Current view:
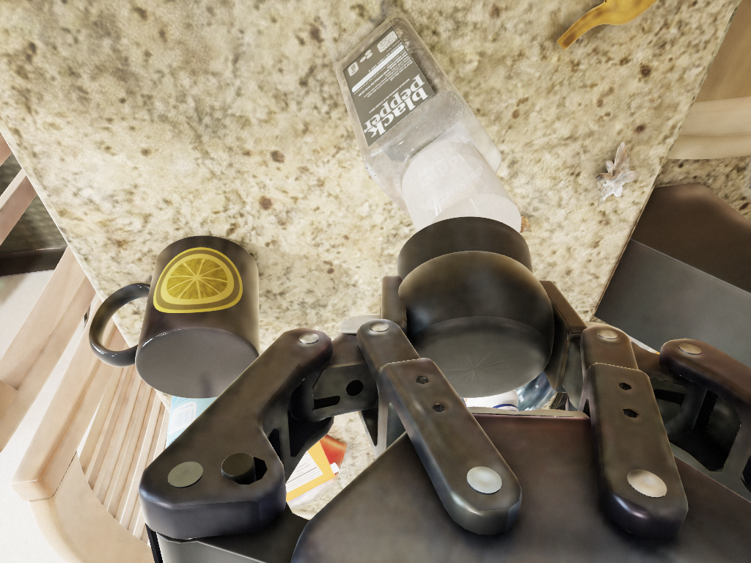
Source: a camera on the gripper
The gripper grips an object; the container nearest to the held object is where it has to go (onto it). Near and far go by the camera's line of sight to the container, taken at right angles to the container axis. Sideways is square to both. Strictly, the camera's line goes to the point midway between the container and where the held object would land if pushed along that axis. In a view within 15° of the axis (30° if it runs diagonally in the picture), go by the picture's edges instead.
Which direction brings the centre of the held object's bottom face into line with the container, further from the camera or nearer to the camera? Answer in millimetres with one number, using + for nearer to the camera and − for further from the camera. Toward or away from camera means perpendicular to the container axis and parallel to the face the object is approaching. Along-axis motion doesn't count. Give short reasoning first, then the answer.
Leading end at [462, 264], container at [472, 236]
Gap along the axis ≈ 23.7 mm
Pushed straight on, it lands at [444, 224]
Its miss has a component of 23.1 px nearer to the camera
Scale that way ≈ 1.78 px/mm
Offset = 23.1 / 1.78 = 13.0 mm
So: -13.0

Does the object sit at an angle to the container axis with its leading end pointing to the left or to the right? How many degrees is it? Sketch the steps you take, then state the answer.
Leading end at [462, 264]
30 mm back along its center line: [469, 332]
If it were straight, that would be at [490, 327]
The difference has a component of 21.5 px to the left
At about 3.13 px/mm, that's 21.5 / 3.13 = 6.9 mm
Its back end leans asin(6.9 / 30) = 13° that way, so its leading end points to the right
So: Right, 13°

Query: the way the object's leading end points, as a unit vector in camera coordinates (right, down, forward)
[0.03, -0.76, 0.65]

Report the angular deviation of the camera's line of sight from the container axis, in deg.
45°
